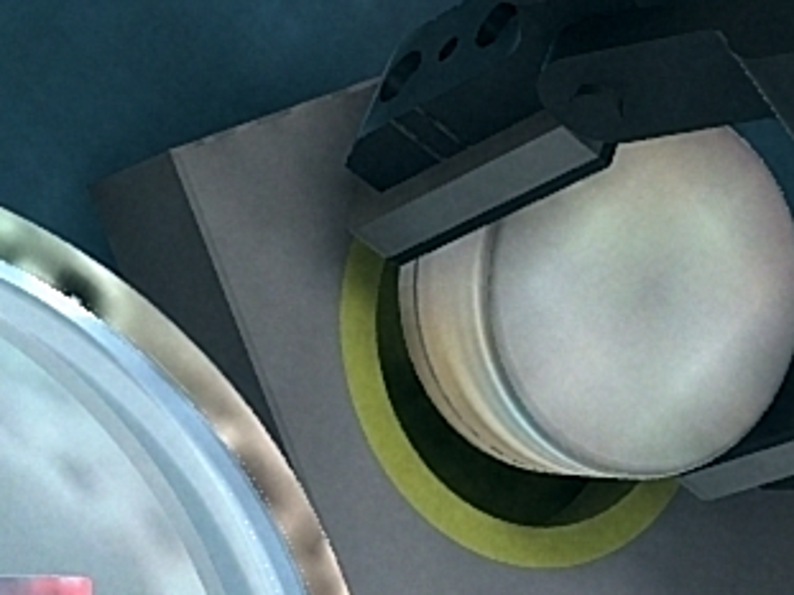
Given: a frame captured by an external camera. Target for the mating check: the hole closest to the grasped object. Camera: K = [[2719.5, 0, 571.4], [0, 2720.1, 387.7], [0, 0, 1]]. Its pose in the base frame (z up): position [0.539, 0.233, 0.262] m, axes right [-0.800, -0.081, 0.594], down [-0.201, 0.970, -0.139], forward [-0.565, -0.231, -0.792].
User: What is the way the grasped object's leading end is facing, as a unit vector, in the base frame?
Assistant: [-0.06, -0.18, -0.98]
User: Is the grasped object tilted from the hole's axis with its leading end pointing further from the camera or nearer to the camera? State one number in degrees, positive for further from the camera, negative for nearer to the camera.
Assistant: 7.8
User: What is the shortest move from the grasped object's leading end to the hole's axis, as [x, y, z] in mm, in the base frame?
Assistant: [0.0, 5.4, 0.0]
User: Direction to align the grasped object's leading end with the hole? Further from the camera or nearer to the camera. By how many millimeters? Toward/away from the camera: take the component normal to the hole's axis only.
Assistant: Nearer, 2 mm
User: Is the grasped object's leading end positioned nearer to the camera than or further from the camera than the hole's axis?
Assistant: Further
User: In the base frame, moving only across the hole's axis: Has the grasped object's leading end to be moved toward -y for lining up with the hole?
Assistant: No
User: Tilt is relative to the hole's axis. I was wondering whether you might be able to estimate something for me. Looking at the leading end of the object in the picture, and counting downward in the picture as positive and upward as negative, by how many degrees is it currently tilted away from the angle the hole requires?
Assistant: -8.0°
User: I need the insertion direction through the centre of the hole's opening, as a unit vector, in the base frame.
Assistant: [0.00, 0.00, -1.00]
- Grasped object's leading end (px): x=561, y=288
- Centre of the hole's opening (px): x=533, y=341
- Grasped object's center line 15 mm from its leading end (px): x=634, y=288
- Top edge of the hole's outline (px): x=484, y=161
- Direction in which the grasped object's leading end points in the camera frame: [-0.52, -0.03, 0.86]
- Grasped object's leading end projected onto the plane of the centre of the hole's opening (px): x=537, y=295
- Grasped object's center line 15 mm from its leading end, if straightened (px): x=645, y=265
